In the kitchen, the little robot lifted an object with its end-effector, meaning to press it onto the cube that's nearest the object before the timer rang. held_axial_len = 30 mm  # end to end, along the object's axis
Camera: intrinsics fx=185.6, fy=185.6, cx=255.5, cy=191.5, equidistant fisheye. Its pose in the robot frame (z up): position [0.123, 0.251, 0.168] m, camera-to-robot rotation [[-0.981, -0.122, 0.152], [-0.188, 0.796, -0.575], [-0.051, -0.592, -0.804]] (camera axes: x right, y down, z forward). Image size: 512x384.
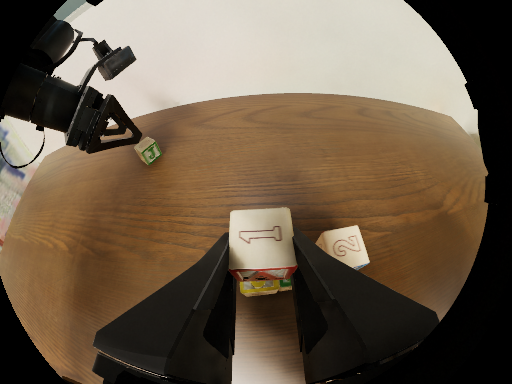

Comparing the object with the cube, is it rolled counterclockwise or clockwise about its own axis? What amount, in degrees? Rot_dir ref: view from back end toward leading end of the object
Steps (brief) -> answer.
Across its leading end, its midline runs from [237, 257] to [287, 254]
Matched to the cube, that would run from [237, 259] to [287, 253]
So it's rolled about 4° clockwise
Answer: 4° clockwise
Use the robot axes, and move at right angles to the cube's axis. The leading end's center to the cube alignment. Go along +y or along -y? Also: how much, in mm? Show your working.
Move right ≈ -4.4 mm, along [-0.98, -0.19, 0.00]
Move toward the bottom of the picture ≈ 2.7 mm, along [-0.19, 0.98, 0.00]
y: -4.4 × -0.19 + 2.7 × 0.98 = 3.5 mm
Answer: 3.5 mm +y
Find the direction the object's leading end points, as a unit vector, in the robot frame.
[0.00, 0.02, -1.00]
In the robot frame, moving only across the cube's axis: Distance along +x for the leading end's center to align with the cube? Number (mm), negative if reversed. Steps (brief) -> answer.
Move right ≈ -4.4 mm, along [-0.98, -0.19, 0.00]
Move toward the bottom of the picture ≈ 2.7 mm, along [-0.19, 0.98, 0.00]
x: -4.4 × -0.98 + 2.7 × -0.19 = 3.8 mm
Answer: 3.8
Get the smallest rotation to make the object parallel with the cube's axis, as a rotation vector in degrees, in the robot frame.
[-1, 0, 0]
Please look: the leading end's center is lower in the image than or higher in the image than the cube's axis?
higher
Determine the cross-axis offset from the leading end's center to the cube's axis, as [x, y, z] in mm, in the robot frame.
[3.8, 3.5, 0.0]
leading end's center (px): [262, 256]
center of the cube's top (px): [257, 273]
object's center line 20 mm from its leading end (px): [261, 244]
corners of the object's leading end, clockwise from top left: [238, 234], [284, 232], [289, 279], [237, 281]
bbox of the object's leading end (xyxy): [237, 232, 289, 281]
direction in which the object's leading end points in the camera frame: [0.05, 0.61, 0.79]
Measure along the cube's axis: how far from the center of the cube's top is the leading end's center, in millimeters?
Unclear when looking along the axis: probably 34 to 49 mm. A side view would settle it.
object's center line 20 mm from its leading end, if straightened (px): [261, 245]
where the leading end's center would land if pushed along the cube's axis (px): [263, 270]
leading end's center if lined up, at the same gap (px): [255, 261]
